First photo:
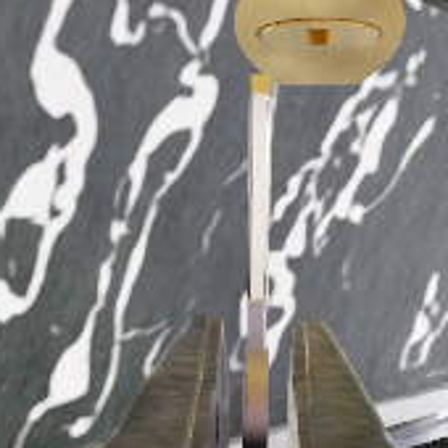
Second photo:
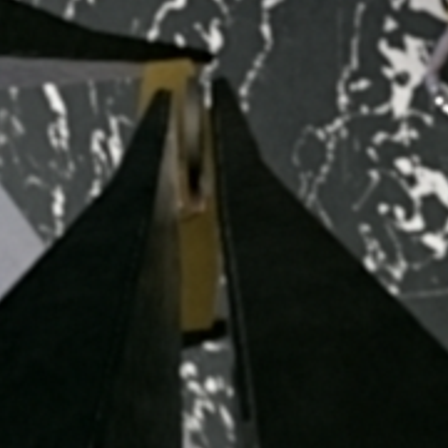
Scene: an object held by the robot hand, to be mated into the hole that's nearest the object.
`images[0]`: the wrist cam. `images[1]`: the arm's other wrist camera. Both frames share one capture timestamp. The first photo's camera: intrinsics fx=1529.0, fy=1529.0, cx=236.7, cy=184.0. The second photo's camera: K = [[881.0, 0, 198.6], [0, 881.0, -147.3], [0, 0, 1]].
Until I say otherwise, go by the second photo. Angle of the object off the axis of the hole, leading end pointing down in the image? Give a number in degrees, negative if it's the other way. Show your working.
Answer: Leading end at (205, 186)
30 mm back along its center line: (196, 148)
If it were straight, that would be at (195, 182)
The difference has a component of 33.7 px up in the image
At about 6.93 px/mm, that's 33.7 / 6.93 = 4.9 mm
Its rear end leans asin(4.9 / 30) = 9° that way, so its leading end points down in the image
=> 9
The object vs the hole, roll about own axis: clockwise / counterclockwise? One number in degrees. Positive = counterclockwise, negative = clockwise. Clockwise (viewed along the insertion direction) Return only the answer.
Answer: -1
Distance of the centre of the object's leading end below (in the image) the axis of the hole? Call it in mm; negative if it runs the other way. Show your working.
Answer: Leading end at (205, 186), hole at (177, 188)
Gap along the axis ≈ 3.6 mm
Pushed straight in, it lands at (206, 186)
Its miss has a component of 2.0 px up in the image
Scale that way ≈ 5.71 px/mm
Offset = 2.0 / 5.71 = 0.4 mm
=> -0.4
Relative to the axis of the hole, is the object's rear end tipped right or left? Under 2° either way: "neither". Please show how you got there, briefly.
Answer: Leading end at (205, 186)
30 mm back along its center line: (196, 148)
If it were straight, that would be at (195, 182)
The difference has a component of 0.1 px left
At about 6.52 px/mm, that's 0.1 / 6.52 = 0.0 mm
Its rear end leans asin(0.0 / 30) = 0° that way
=> neither
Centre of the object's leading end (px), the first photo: (260, 74)
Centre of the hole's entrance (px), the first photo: (319, 36)
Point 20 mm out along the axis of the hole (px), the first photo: (318, 251)
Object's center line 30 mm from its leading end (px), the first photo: (255, 396)
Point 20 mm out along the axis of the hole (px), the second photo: (168, 186)
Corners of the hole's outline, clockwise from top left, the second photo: (169, 171), (182, 170), (185, 206), (172, 207)
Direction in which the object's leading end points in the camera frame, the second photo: [0.05, 0.52, 0.85]
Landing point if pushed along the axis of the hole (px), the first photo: (260, 36)
